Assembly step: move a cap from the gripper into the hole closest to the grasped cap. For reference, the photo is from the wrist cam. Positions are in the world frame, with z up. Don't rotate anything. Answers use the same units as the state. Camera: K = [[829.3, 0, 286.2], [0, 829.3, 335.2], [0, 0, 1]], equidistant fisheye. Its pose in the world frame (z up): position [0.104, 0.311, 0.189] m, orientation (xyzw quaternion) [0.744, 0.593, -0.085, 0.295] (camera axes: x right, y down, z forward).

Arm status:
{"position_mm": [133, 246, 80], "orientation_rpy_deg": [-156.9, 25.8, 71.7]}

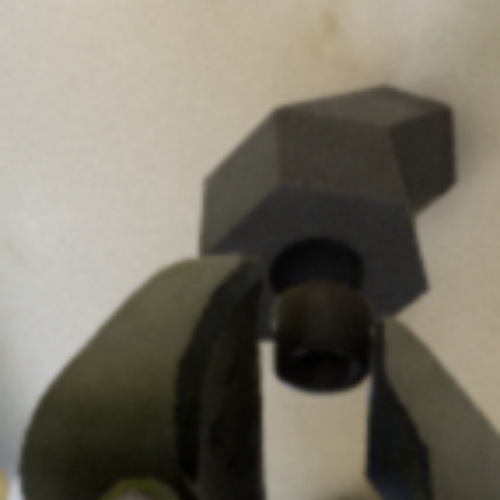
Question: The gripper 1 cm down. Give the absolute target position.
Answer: [133, 246, 70]
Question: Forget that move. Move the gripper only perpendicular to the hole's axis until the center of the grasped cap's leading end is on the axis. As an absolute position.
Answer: [137, 244, 78]
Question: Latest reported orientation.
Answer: [-156.9, 25.8, 71.7]
